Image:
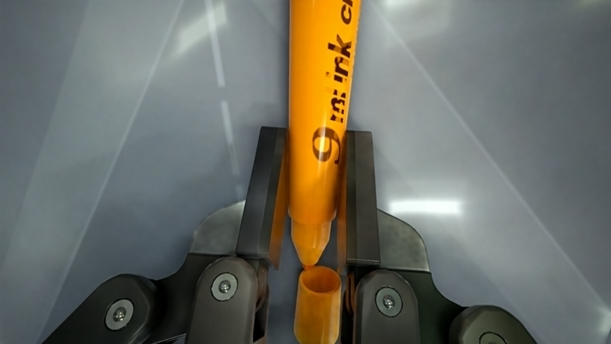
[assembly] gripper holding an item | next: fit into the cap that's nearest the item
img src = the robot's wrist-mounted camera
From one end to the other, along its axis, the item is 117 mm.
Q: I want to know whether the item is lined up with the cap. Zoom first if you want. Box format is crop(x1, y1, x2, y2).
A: crop(250, 190, 370, 310)
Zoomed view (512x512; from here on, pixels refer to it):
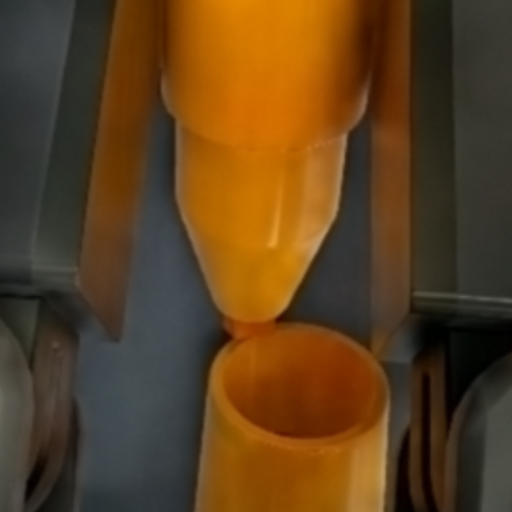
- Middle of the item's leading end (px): (253, 336)
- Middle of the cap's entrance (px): (298, 380)
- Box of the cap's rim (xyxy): [222, 329, 376, 439]
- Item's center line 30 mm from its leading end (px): (272, 49)
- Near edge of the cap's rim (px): (296, 439)
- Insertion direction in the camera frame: [-0.05, 0.95, 0.30]
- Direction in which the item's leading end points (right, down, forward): [-0.05, 0.92, 0.38]
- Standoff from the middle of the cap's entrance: 1.6 mm
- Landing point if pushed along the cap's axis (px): (252, 350)
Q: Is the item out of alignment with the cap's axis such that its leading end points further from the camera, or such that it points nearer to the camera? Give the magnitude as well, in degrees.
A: Further, 5.2°
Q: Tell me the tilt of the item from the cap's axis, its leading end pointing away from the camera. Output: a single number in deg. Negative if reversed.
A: 5.2
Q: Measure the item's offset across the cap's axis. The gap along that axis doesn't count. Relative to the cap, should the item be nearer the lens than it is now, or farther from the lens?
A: Nearer
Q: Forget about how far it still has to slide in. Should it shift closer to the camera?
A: Yes
